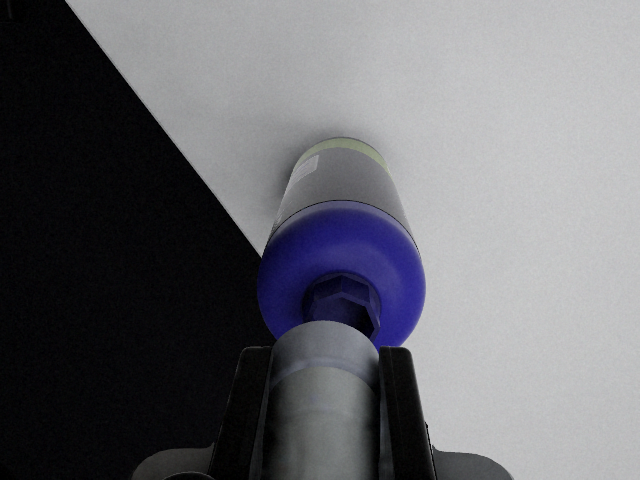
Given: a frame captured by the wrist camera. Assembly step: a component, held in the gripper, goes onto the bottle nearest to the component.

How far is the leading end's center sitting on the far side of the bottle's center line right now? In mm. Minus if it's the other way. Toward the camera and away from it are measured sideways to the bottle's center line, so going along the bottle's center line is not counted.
-0.5
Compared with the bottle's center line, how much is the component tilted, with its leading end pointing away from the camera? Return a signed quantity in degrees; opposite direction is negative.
-5
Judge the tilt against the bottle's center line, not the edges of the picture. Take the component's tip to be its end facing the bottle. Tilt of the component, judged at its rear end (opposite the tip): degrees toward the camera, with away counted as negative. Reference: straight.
-5°
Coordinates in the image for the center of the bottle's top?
(340, 327)
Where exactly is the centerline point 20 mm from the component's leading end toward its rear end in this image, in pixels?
(321, 431)
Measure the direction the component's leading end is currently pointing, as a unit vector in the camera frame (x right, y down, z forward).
[0.03, -0.40, 0.92]
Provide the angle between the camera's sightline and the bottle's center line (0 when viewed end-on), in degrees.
27
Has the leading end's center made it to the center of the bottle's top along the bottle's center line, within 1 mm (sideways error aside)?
No
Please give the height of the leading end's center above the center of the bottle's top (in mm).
20.6
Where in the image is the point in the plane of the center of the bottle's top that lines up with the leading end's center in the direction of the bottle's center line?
(326, 325)
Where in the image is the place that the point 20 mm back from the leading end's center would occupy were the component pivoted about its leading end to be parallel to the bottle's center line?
(321, 424)
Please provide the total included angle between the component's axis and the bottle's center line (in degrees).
5
